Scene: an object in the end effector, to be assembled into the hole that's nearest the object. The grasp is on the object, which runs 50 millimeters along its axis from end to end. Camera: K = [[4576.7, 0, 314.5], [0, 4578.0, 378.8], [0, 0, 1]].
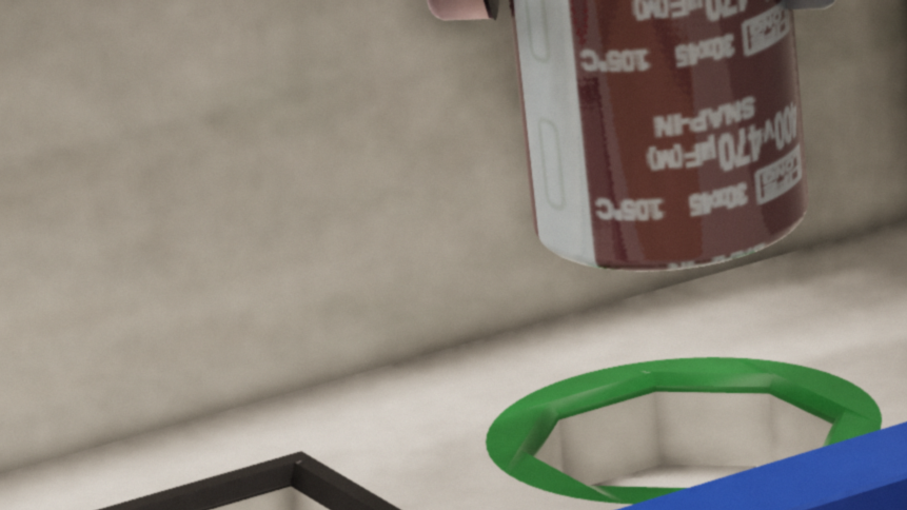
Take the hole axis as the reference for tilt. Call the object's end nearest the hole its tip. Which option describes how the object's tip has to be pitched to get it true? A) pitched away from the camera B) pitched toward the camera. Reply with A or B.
B
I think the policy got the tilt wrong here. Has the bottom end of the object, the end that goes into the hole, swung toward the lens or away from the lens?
away
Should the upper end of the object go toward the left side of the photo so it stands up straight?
No
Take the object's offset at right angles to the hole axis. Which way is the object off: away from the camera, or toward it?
away
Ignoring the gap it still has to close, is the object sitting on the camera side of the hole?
No
